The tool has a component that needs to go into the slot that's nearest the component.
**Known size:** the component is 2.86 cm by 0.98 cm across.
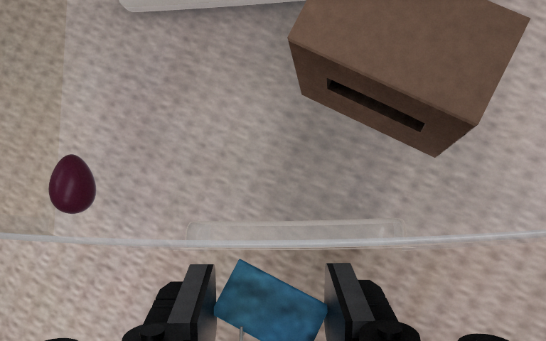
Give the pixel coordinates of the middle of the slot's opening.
(374,105)

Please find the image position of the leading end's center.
(284,282)

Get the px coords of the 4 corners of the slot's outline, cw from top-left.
(326,77), (427,123), (420,132), (327,88)

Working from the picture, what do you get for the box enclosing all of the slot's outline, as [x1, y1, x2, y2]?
[326, 77, 427, 132]

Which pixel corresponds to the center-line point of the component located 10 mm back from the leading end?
(268,314)

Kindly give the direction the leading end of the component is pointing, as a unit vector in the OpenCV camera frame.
[0.46, -0.86, 0.23]

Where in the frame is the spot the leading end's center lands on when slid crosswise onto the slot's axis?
(284,282)

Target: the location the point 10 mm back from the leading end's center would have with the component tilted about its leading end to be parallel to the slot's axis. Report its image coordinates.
(268,314)

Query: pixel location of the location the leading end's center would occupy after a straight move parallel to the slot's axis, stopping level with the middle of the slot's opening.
(374,105)

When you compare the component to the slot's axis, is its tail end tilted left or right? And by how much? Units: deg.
0°

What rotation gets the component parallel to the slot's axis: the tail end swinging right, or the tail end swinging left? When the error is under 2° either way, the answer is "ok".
ok

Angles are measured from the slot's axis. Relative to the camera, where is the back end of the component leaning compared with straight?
Toward the camera

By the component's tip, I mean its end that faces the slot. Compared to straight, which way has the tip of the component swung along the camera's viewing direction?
Away from the camera

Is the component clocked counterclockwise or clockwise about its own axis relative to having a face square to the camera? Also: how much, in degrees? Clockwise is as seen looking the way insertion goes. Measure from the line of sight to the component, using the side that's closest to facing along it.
1° counterclockwise

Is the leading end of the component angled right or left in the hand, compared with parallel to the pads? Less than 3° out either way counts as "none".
right

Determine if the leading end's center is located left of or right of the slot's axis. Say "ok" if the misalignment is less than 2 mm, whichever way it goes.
ok
